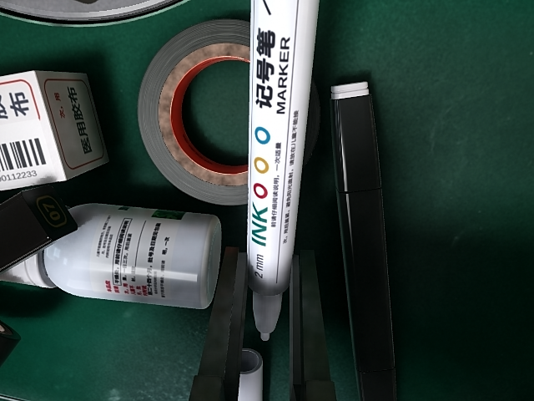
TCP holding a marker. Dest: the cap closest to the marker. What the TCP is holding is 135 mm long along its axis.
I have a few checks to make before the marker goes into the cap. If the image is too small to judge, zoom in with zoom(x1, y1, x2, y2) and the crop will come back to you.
zoom(170, 251, 320, 401)
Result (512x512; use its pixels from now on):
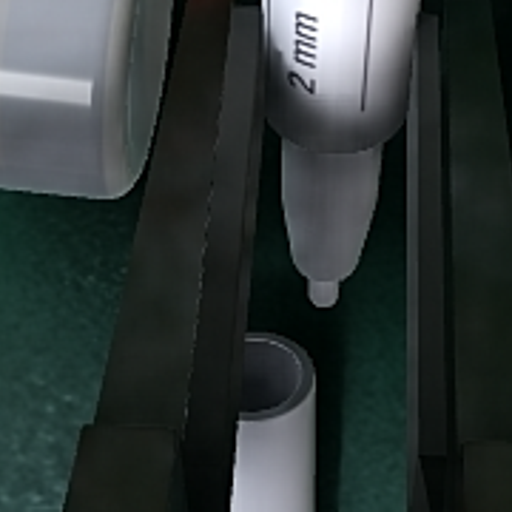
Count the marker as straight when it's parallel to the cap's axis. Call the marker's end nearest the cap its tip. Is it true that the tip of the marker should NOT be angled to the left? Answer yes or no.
yes
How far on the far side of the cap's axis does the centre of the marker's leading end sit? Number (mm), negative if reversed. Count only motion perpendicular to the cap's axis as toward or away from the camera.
-5.9
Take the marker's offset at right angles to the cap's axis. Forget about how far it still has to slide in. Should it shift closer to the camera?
No
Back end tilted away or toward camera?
toward
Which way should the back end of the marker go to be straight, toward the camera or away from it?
Away from the camera, by 12°.
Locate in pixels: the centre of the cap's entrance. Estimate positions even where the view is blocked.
[253, 374]
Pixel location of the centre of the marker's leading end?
[322, 301]
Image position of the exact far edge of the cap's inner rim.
[253, 340]
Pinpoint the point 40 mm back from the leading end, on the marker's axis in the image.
[338, 43]
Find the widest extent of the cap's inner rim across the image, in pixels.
94 px
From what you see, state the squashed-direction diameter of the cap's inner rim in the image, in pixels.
70 px
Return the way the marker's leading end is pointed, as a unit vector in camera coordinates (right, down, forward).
[-0.04, 0.81, 0.59]
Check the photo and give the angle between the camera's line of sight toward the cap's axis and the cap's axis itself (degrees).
45°
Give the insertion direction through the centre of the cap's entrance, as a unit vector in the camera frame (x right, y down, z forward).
[0.00, 0.91, 0.41]
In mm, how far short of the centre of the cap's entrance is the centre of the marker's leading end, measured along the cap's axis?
16.2 mm
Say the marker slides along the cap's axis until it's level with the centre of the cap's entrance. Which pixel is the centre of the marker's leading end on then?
[323, 410]
